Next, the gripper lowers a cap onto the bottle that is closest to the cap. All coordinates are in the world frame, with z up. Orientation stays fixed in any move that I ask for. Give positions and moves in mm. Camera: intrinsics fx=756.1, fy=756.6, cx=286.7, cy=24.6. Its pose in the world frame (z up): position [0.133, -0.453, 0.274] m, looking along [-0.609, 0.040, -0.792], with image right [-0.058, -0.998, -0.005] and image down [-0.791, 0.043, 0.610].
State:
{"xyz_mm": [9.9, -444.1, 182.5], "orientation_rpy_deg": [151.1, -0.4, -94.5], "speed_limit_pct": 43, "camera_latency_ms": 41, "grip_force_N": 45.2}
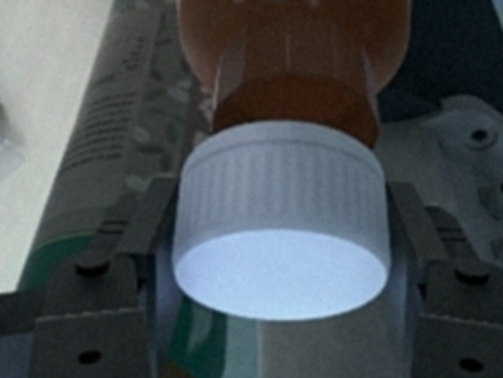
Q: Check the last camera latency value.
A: 41 ms

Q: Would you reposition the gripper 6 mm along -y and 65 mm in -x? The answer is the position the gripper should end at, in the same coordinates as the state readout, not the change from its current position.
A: [-55.1, -450.1, 182.5]

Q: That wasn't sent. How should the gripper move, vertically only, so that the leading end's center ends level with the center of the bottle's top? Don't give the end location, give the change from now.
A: [0.0, 0.0, -5.7]
